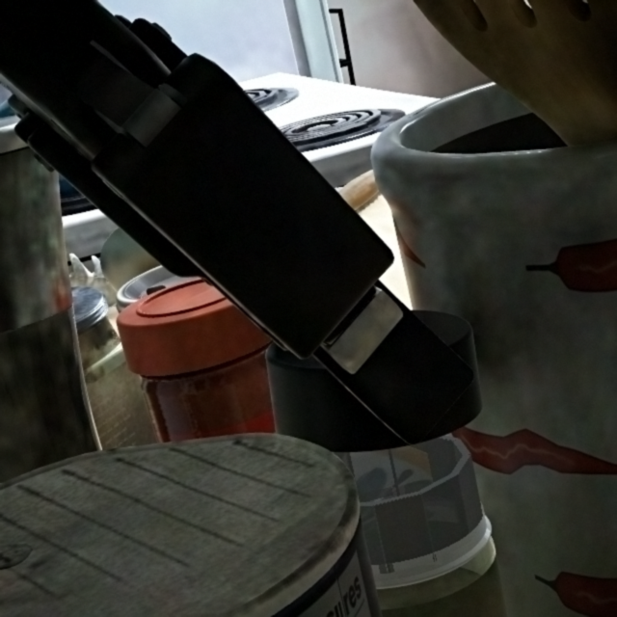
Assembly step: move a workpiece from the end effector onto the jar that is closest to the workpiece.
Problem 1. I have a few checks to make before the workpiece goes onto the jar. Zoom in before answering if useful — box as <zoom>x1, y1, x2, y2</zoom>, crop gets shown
<zoom>230, 250, 590, 610</zoom>
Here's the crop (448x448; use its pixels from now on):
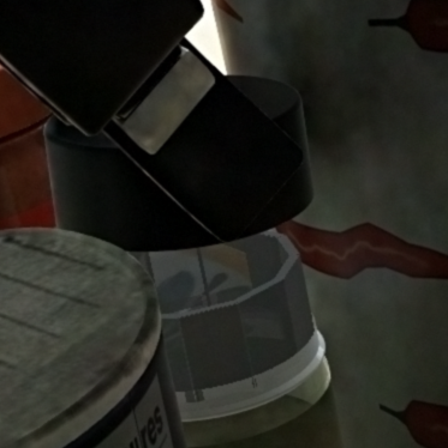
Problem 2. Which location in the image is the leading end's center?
[184, 206]
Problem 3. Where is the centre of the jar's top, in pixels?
[186, 268]
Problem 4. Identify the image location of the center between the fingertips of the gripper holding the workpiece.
[213, 164]
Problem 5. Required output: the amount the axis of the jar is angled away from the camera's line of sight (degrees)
67 degrees
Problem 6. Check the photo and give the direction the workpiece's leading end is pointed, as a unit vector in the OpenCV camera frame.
[0.15, 0.96, 0.24]
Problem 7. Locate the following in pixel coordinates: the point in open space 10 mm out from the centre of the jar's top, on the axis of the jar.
[176, 221]
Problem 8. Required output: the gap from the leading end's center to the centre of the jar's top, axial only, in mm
12 mm
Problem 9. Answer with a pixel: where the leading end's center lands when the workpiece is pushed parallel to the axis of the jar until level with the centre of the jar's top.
[196, 263]
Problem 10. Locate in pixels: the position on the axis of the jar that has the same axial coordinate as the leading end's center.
[174, 211]
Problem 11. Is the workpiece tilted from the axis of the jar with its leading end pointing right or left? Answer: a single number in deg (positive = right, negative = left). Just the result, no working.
-4
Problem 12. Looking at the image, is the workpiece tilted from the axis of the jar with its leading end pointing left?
yes
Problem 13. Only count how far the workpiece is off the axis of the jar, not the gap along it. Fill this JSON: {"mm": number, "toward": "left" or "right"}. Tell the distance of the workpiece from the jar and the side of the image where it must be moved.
{"mm": 2, "toward": "left"}
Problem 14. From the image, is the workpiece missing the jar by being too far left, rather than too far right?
No
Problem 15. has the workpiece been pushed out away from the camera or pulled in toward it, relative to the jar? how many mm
pushed out away from the camera, 1 mm
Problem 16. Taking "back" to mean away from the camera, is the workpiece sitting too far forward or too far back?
too far back
